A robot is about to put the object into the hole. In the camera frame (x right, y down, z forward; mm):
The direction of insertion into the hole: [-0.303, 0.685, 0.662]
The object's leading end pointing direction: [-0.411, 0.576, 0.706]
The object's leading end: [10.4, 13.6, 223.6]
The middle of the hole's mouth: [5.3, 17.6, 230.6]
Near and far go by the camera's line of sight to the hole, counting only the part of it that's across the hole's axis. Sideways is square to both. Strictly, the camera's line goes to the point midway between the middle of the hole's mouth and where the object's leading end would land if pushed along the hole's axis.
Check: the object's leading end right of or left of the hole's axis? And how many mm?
right, 3 mm
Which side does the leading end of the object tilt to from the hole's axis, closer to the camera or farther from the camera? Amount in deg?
farther, 3°
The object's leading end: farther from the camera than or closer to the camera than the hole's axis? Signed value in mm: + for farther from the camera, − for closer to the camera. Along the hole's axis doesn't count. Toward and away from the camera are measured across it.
-1
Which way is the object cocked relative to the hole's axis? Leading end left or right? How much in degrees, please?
left, 9°
